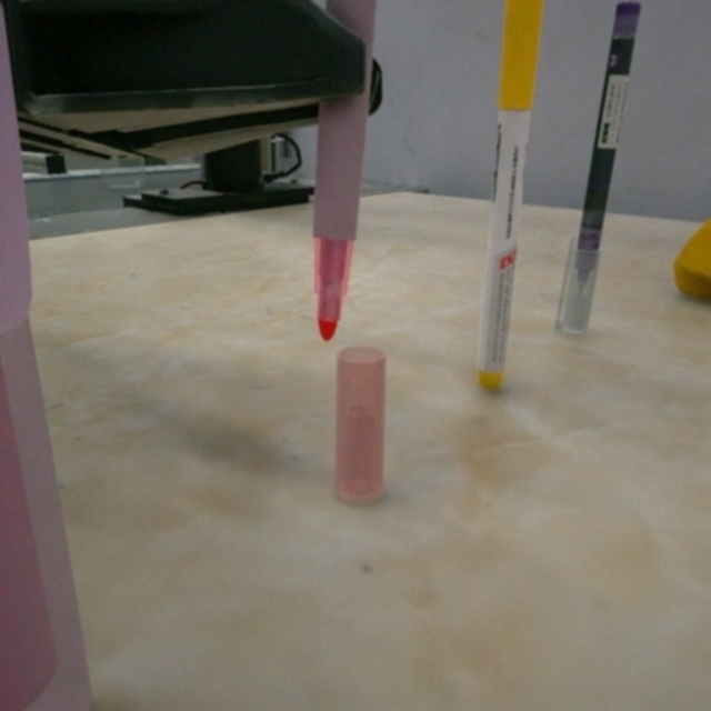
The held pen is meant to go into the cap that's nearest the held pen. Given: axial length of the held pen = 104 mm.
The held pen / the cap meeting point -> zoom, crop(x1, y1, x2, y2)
crop(190, 220, 380, 410)
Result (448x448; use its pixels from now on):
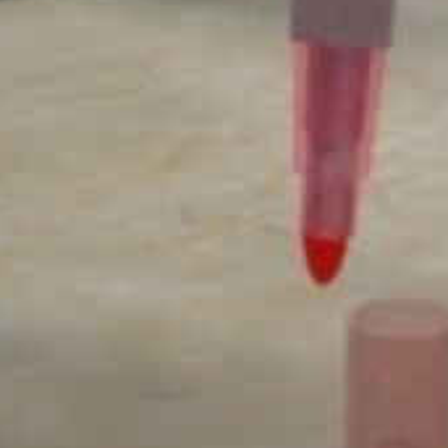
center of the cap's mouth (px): [404, 315]
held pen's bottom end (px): [322, 286]
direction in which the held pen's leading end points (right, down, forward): [-0.08, 0.99, 0.15]
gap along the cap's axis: 1.9 mm
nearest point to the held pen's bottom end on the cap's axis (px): [404, 299]
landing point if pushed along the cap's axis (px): [322, 302]

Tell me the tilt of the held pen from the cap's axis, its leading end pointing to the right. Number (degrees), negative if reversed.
-4

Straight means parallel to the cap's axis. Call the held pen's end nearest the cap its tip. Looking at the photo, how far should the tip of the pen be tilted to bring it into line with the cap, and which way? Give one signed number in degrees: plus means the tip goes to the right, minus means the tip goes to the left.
4°

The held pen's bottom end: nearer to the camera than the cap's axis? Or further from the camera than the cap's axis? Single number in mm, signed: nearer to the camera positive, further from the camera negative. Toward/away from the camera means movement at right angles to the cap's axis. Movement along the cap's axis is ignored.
-4.1

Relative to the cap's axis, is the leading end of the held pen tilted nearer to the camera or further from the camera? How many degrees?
nearer, 12°

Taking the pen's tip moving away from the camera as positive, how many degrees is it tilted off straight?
-12°

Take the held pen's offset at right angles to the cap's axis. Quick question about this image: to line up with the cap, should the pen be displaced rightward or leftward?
It should be displaced rightward.

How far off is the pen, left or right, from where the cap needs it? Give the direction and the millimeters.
9.0 mm left
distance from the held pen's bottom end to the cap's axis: 9.9 mm
